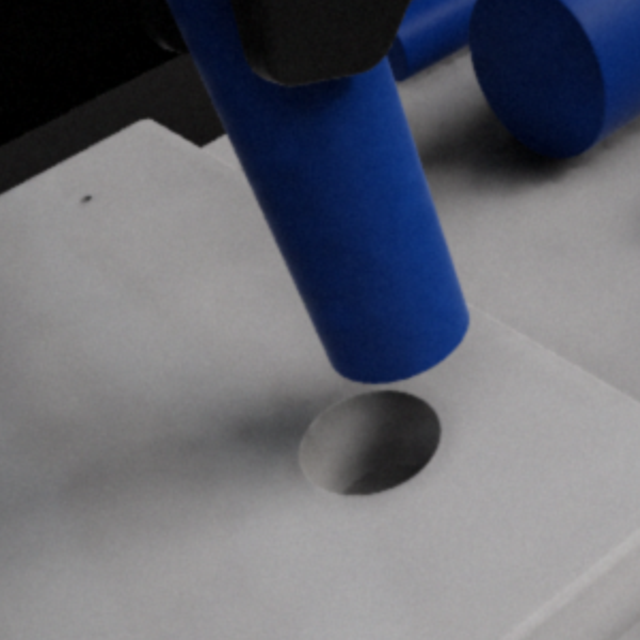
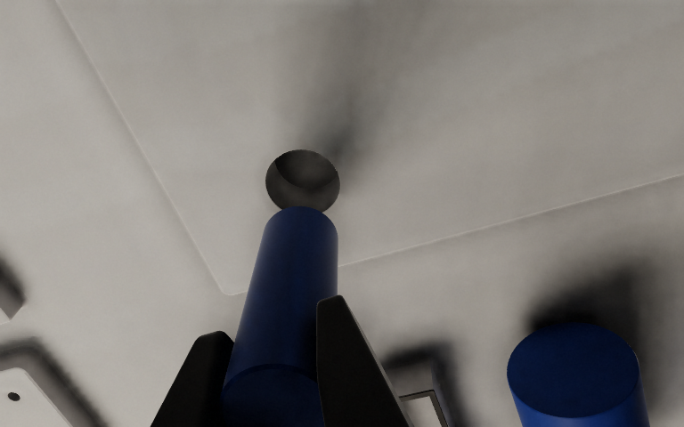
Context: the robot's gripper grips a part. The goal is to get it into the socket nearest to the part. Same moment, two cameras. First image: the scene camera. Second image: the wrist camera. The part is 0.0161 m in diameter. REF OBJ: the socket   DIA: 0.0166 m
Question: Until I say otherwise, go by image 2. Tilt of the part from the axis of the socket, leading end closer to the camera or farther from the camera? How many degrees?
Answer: Farther, 4.4 deg
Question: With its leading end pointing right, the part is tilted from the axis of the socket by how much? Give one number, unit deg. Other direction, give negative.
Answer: -1.4
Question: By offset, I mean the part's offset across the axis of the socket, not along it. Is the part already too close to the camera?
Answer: No
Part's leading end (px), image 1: [398, 336]
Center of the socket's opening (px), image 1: [368, 439]
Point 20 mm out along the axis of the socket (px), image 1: [324, 307]
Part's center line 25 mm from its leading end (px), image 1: [321, 137]
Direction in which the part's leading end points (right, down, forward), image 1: [0.35, 0.73, 0.59]
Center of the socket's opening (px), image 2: [302, 184]
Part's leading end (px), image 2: [300, 239]
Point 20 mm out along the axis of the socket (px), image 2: [292, 230]
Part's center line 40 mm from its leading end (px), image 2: [283, 364]
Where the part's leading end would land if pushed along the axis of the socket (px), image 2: [306, 210]
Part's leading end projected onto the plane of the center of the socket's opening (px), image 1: [421, 416]
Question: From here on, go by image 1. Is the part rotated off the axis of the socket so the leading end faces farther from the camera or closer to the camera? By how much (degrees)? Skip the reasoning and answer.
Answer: Closer, 1.9 deg
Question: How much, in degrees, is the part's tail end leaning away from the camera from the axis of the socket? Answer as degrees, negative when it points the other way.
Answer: 1.9
